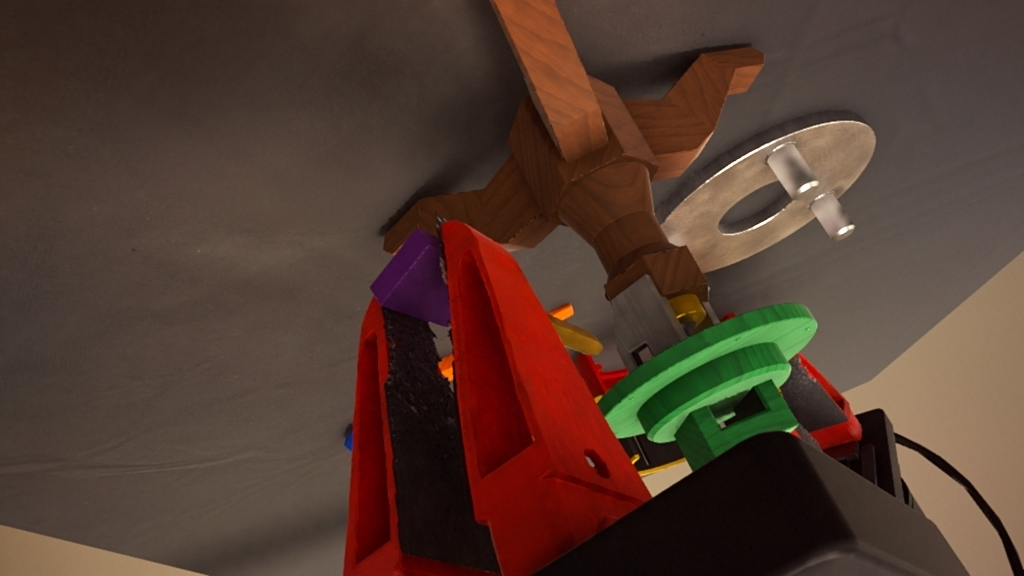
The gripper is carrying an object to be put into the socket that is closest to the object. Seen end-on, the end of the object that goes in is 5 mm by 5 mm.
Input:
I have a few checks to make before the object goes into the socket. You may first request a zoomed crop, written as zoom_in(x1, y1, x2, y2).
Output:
zoom_in(520, 270, 710, 460)
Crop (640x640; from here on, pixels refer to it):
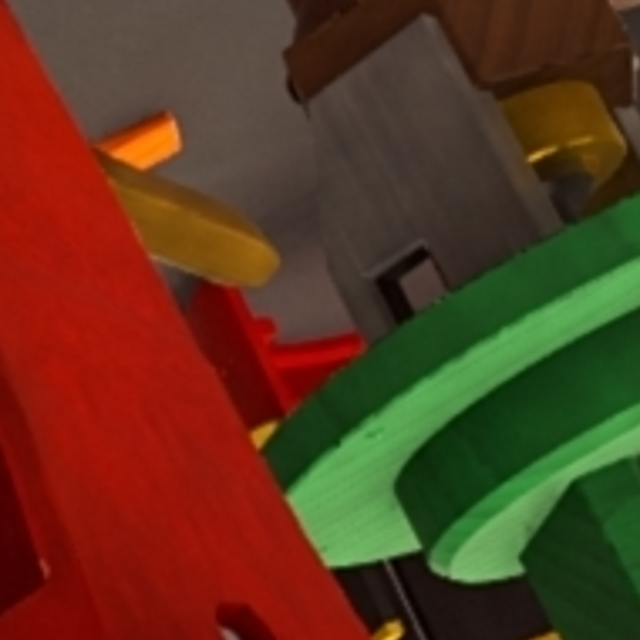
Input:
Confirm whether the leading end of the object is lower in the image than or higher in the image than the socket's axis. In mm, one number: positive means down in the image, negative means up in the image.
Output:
-2
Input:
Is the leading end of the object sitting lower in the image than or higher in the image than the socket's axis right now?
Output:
higher
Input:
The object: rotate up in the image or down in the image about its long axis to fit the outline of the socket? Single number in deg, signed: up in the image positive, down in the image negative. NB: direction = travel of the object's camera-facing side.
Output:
-17.0
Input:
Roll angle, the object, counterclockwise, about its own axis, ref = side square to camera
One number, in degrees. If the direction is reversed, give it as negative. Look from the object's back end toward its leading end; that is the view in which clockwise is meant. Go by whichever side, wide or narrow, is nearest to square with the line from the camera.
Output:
-24.0
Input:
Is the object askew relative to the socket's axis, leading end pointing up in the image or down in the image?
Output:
down
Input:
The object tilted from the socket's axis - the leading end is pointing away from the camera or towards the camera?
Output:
away
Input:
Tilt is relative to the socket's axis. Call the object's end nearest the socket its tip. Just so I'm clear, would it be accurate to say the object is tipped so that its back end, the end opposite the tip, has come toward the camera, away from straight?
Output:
Yes
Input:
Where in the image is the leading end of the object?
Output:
(257, 257)
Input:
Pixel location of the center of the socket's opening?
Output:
(410, 290)
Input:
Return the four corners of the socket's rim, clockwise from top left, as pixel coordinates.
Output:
(370, 278), (420, 243), (451, 303), (400, 337)
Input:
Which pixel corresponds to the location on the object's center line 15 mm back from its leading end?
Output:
(152, 215)
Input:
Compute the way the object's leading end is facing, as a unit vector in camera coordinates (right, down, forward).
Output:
[0.60, 0.27, 0.75]
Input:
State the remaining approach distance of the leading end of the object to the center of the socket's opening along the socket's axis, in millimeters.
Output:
24 mm
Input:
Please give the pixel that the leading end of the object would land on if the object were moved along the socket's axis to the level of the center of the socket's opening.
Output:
(415, 262)
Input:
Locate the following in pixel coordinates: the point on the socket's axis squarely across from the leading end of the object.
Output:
(251, 288)
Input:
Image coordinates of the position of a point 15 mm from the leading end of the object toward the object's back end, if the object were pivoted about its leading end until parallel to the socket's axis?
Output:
(142, 253)
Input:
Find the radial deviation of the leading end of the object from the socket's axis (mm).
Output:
2 mm
